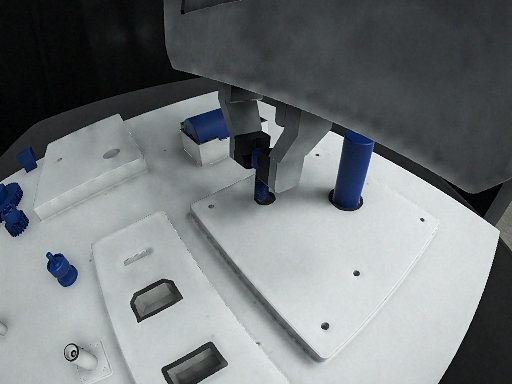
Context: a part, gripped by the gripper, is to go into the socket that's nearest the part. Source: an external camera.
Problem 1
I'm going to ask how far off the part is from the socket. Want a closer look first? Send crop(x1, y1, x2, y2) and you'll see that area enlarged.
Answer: crop(210, 130, 310, 230)
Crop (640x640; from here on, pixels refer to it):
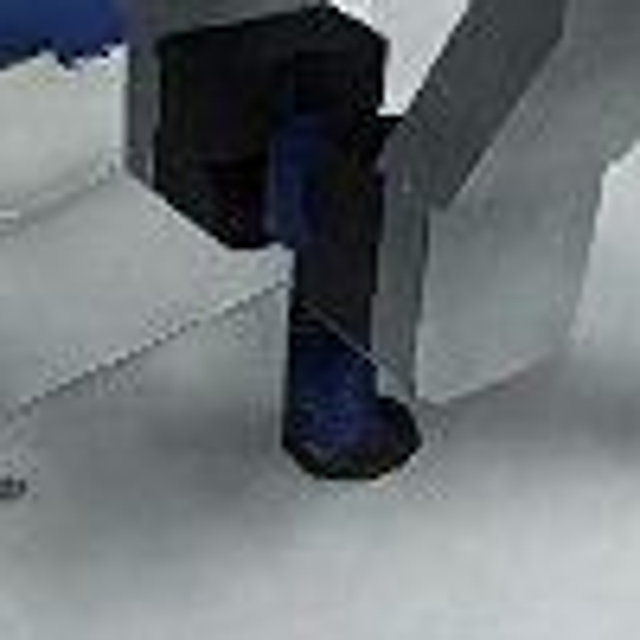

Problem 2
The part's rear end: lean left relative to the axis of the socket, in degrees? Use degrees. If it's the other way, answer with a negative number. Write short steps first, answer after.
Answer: Leading end at (326, 423)
10 mm back along its center line: (334, 331)
If it were straight, that would be at (323, 336)
The difference has a component of 10.6 px right
At about 11.43 px/mm, that's 10.6 / 11.43 = 0.9 mm
Its rear end leans asin(0.9 / 10) = 5° that way, so its leading end points left
Answer: -5

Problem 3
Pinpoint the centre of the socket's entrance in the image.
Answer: (351, 434)

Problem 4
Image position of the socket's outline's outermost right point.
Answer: (399, 432)

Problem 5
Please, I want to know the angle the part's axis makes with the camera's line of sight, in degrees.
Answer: 54

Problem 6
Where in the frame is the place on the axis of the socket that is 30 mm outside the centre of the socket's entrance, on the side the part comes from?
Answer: (344, 155)

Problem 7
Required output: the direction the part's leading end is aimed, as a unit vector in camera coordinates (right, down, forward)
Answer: [-0.05, 0.81, 0.58]

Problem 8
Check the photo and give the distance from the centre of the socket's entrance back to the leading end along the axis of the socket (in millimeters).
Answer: 2.3

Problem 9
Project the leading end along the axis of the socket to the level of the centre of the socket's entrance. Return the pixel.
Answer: (327, 442)
